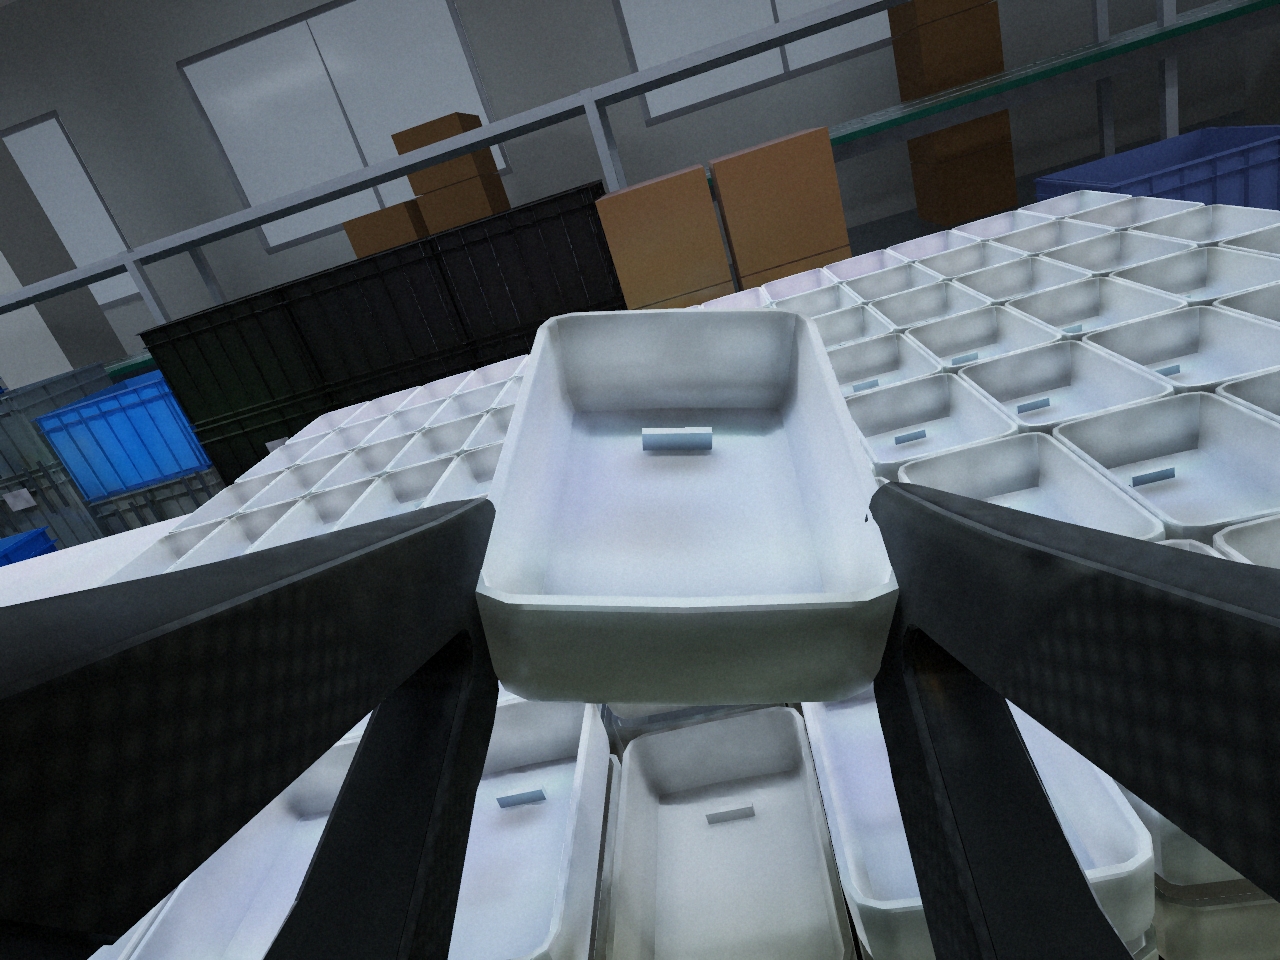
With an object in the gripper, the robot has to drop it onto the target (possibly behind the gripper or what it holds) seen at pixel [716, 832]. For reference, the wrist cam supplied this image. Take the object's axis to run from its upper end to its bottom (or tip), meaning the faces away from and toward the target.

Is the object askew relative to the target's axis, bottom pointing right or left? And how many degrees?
Left, 12 deg

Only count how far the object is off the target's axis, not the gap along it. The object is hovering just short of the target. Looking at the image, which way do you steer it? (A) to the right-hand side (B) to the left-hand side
B

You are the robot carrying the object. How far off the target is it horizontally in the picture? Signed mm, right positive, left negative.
+9 mm

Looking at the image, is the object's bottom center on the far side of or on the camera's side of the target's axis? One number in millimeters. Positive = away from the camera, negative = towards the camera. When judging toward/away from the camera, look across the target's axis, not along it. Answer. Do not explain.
-15

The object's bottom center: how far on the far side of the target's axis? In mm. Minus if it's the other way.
-15

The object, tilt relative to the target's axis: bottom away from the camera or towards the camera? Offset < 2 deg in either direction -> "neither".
Away

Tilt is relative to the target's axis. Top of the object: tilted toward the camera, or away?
Toward

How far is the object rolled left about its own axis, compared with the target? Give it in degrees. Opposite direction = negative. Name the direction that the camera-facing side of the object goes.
1

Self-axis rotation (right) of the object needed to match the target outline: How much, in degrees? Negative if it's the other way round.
1
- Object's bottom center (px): (679, 533)
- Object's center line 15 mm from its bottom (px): (679, 435)
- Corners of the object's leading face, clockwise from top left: (568, 420), (785, 417), (859, 715), (513, 715)
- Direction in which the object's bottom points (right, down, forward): [0.03, 0.80, 0.60]
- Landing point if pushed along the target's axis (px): (792, 887)
